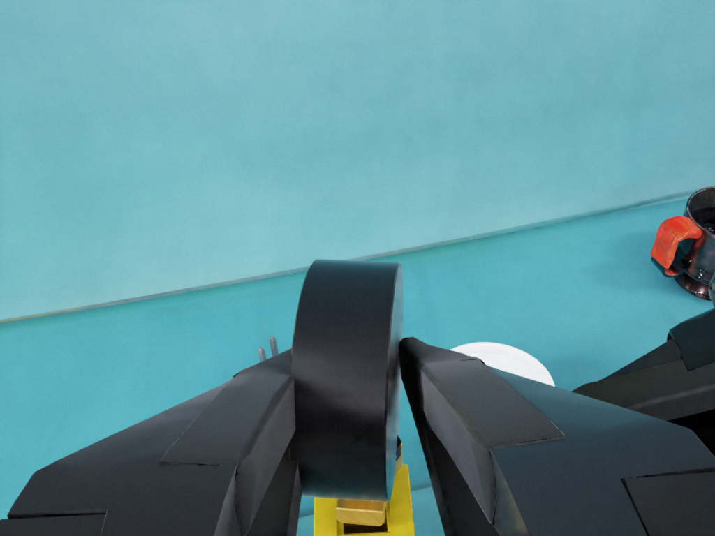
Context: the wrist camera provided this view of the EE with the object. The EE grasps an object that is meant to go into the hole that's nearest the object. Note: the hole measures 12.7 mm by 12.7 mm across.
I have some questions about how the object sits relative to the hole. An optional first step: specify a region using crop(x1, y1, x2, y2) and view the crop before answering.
crop(270, 356, 450, 536)
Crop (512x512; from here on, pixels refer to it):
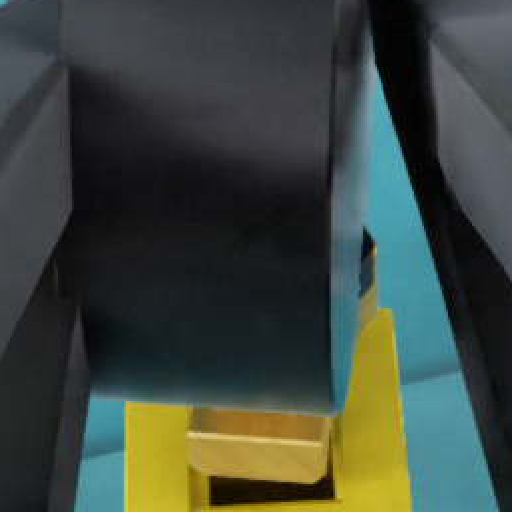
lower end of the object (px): (265, 430)
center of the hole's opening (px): (264, 435)
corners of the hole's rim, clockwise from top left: (192, 376), (330, 368), (339, 497), (195, 505)
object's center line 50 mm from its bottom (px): (238, 65)
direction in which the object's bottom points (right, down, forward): [0.05, 0.76, 0.65]
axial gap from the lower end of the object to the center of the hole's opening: 4.2 mm
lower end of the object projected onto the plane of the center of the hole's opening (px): (267, 454)
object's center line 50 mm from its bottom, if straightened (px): (233, 81)

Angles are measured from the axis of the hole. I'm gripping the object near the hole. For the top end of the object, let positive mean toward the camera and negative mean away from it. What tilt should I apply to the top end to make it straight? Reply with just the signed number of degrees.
2

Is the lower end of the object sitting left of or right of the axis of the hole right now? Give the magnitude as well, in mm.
right, 0.1 mm

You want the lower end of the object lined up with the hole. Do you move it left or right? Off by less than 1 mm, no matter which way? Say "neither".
neither

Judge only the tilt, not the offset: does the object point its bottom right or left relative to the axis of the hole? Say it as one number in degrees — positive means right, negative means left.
-1

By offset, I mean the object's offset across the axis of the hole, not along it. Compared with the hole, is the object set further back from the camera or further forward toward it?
Further forward

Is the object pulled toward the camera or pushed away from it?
pulled

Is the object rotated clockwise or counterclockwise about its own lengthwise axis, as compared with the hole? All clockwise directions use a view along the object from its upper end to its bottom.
clockwise
